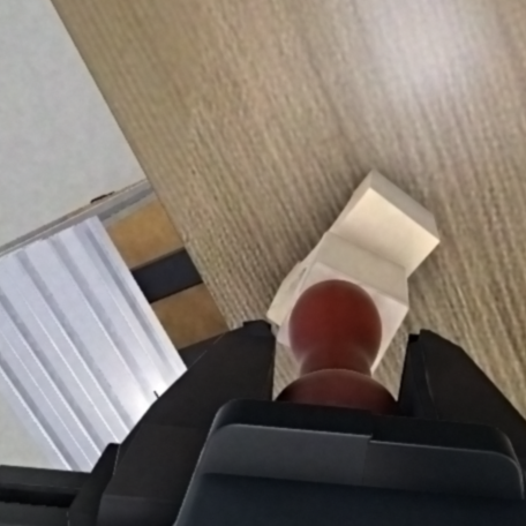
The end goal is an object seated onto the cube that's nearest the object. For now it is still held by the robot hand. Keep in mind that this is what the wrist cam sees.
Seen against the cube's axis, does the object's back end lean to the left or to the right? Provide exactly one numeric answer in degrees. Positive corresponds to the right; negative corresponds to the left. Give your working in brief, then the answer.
Leading end at [335, 317]
30 mm back along its center line: [335, 384]
If it were straight, that would be at [320, 382]
The difference has a component of 14.7 px to the right
At about 4.52 px/mm, that's 14.7 / 4.52 = 3.3 mm
Its back end leans asin(3.3 / 30) = 6° that way, so its leading end points to the left
=> 6

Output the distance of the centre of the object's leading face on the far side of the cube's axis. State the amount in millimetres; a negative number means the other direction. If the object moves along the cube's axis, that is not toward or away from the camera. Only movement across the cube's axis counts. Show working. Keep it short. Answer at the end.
Leading end at [335, 317], cube at [341, 325]
Gap along the axis ≈ 3.1 mm
Pushed straight on, it lands at [336, 312]
Its miss has a component of 12.4 px nearer to the camera
Scale that way ≈ 3.13 px/mm
Offset = 12.4 / 3.13 = 4.0 mm
=> -4.0

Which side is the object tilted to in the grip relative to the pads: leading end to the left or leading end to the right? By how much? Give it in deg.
left, 2 degrees

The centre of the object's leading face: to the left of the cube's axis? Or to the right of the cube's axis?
left
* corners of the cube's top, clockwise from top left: [314, 261], [413, 309], [366, 386], [273, 342]
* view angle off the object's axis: 29 degrees
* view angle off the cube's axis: 30 degrees
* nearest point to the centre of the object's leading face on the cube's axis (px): [340, 331]
